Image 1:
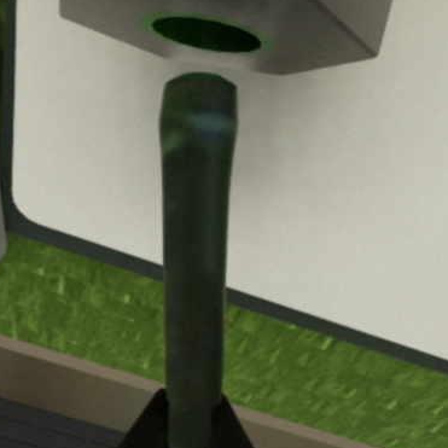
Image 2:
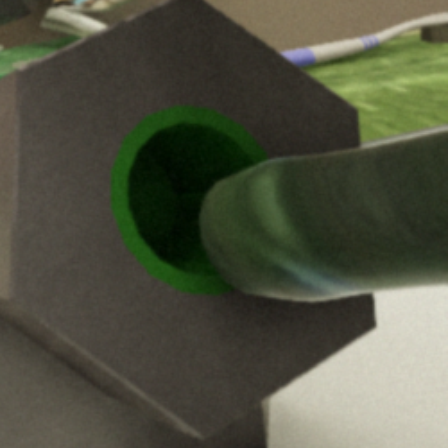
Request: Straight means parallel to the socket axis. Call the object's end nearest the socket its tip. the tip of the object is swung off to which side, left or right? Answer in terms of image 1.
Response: left
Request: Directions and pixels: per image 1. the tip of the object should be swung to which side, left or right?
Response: right
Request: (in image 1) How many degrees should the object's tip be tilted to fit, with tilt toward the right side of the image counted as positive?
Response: 9°
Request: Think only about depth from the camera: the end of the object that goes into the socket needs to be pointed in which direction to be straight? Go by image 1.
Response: Toward the camera
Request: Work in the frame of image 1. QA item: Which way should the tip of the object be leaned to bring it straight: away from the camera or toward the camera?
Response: The tip should be leaned 4° toward the camera.
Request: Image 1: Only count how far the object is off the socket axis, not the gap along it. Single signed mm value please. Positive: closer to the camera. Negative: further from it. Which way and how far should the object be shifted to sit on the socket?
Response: 5.4
